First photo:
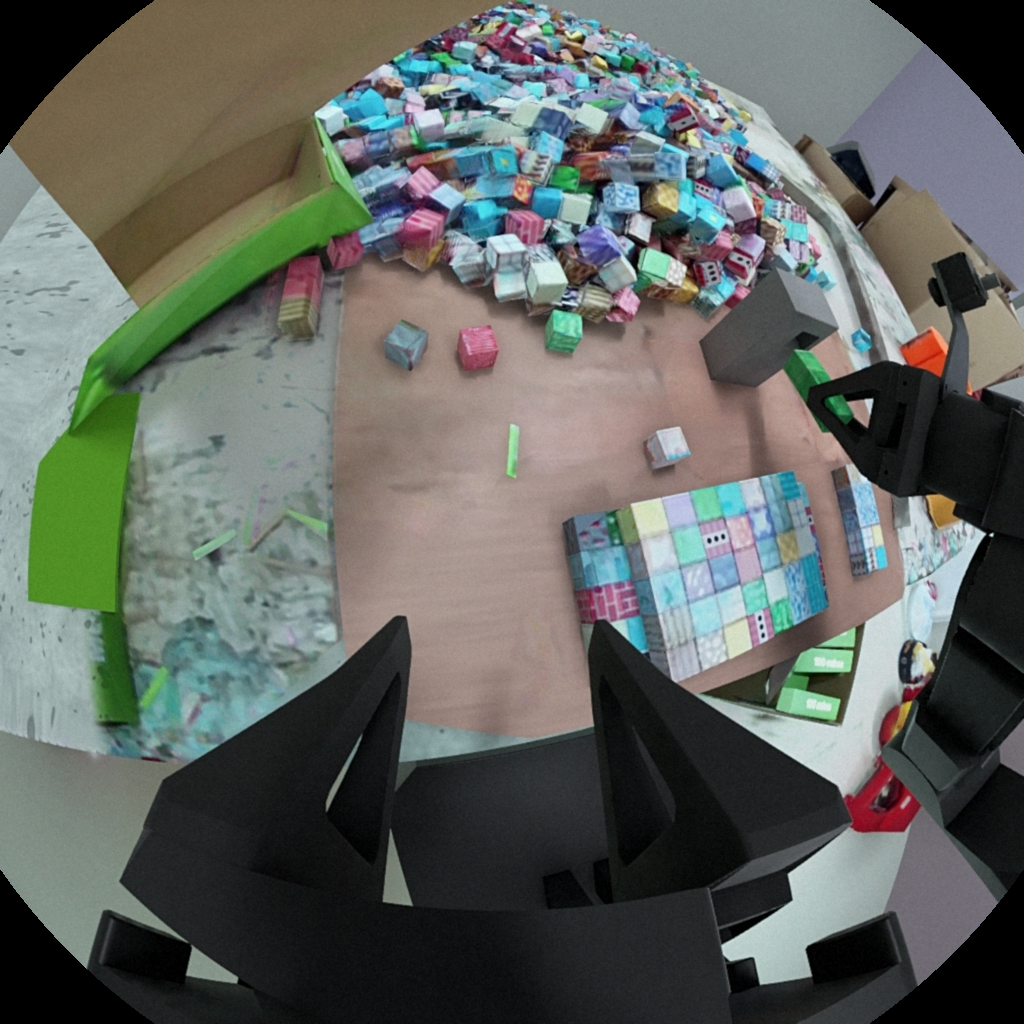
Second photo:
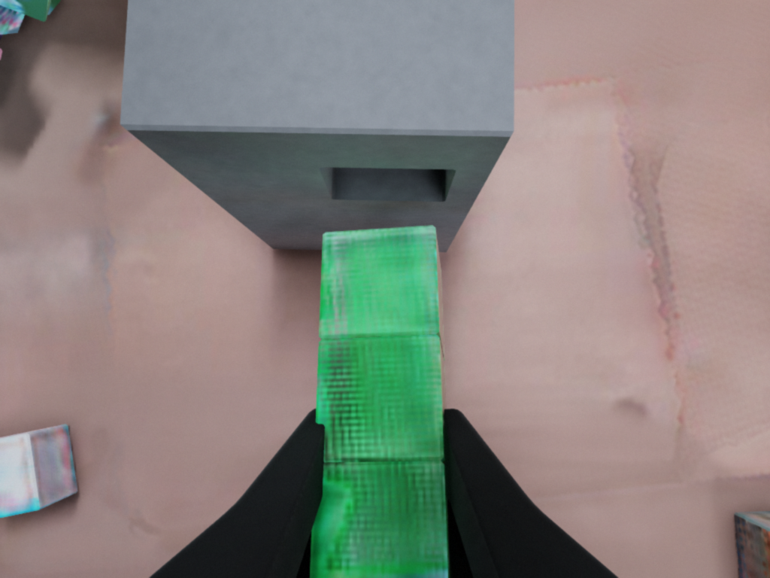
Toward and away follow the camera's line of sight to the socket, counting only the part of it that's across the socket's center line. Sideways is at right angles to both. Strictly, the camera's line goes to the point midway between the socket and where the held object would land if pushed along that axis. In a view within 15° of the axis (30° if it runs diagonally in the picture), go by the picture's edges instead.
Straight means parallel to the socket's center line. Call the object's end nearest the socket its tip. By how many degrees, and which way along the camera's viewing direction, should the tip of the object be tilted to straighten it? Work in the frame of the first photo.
7° toward the camera

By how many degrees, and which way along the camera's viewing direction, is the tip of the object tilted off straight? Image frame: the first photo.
7° away from the camera

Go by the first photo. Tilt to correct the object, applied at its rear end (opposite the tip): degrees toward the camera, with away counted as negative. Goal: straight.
-7°

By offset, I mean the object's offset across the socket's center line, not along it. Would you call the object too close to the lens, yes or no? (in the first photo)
No

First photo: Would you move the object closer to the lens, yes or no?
Yes

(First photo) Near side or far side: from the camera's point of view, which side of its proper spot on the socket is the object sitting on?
Far side

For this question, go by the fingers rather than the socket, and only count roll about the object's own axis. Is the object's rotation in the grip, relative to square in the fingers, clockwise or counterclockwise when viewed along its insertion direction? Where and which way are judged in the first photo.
Counterclockwise

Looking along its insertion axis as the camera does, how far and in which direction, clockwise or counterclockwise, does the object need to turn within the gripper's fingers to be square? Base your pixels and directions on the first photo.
It needs to turn 7° clockwise in the fingers.

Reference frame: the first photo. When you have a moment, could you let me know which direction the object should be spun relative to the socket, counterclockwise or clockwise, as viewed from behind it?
Clockwise

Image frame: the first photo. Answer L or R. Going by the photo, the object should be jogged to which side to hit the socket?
R

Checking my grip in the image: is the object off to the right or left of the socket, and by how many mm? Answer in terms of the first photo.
Left, 8.8 mm

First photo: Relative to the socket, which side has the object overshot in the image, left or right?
Left

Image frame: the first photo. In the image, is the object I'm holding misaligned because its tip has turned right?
No
